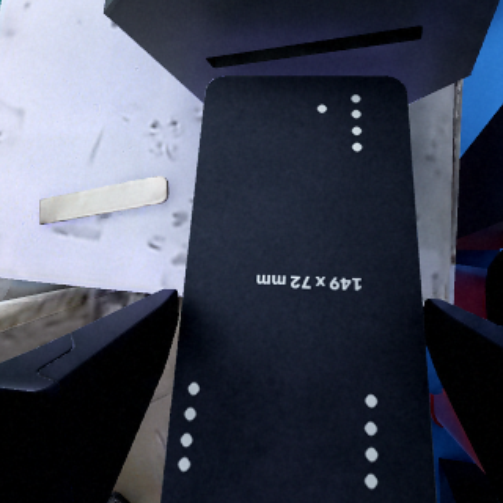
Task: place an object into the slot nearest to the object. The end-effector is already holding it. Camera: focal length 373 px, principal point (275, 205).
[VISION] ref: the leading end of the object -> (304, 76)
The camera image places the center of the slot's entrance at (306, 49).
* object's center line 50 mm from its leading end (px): (302, 212)
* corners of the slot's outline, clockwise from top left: (204, 58), (423, 25), (421, 39), (213, 68)
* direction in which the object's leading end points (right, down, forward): [0.04, -0.96, 0.29]
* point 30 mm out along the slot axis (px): (304, 130)
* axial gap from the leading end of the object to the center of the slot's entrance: 8.9 mm
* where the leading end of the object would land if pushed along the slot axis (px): (305, 53)
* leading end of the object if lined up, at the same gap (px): (306, 72)
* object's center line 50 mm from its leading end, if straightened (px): (301, 216)

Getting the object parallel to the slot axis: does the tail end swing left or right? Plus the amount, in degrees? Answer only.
0 deg

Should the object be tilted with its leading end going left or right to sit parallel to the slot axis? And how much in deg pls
0 deg

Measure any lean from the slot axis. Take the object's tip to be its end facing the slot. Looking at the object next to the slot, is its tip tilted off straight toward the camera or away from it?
Its tip is tilted off away from the camera.

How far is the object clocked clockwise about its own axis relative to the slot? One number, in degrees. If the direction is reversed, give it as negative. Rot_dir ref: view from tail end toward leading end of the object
14

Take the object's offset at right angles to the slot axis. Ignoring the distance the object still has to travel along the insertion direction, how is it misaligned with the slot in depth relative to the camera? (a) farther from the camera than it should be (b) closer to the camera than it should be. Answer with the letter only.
a

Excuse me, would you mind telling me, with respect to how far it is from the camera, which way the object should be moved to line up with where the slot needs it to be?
Nearer the camera
